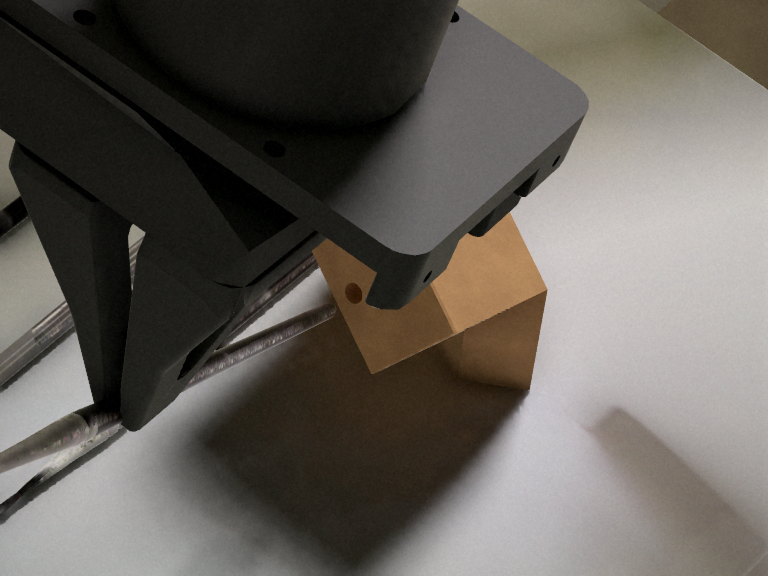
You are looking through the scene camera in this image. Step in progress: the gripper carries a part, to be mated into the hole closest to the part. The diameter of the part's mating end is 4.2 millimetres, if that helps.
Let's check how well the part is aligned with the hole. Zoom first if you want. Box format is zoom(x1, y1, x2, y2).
zoom(200, 210, 380, 390)
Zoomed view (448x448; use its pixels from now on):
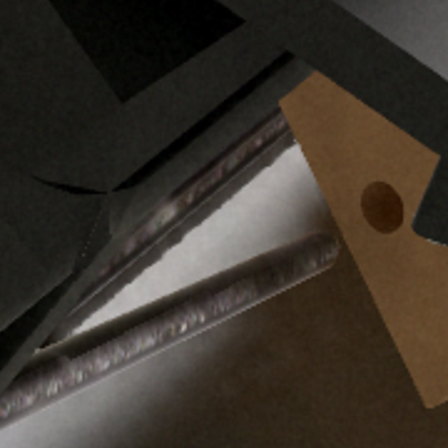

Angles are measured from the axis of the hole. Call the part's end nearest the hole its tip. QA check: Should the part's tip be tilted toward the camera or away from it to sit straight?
The tip should be tilted 17° toward the camera.

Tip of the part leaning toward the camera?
No

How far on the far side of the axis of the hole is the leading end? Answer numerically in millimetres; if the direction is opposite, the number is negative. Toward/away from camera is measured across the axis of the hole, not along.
2

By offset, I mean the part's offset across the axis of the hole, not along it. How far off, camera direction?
2 mm too far from the camera.
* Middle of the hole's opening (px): [382, 207]
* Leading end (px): [327, 246]
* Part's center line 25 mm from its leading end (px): [219, 296]
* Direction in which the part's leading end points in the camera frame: [0.37, -0.17, 0.91]
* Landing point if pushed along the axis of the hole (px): [374, 225]
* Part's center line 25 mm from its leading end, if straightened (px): [159, 320]
